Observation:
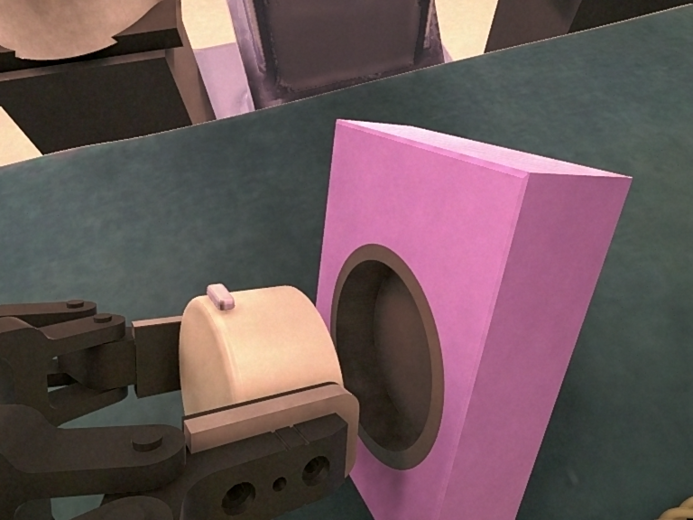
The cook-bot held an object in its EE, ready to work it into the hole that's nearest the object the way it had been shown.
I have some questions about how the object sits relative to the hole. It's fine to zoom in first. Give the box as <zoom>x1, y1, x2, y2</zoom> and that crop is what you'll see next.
<zoom>100, 160, 460, 520</zoom>
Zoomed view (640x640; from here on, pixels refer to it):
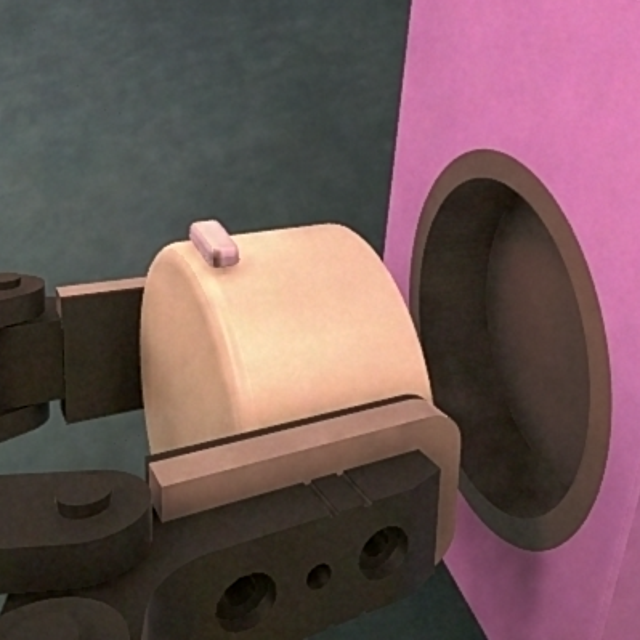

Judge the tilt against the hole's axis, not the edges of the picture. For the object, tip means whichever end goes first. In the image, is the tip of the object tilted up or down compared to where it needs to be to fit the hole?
up

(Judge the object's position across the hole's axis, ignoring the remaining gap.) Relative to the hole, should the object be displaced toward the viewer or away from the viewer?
Toward the viewer

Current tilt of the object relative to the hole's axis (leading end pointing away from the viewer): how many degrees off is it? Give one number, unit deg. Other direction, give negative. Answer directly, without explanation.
6

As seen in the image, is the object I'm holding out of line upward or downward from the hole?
downward

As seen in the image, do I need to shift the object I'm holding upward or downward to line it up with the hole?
upward

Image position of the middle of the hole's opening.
(488, 343)

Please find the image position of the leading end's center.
(348, 388)

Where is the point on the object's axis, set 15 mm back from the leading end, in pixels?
(260, 410)

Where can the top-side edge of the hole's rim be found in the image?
(461, 183)

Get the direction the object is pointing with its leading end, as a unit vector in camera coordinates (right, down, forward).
[0.84, -0.08, 0.54]

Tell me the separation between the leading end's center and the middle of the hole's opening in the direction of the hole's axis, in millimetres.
26

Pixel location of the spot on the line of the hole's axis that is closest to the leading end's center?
(348, 365)
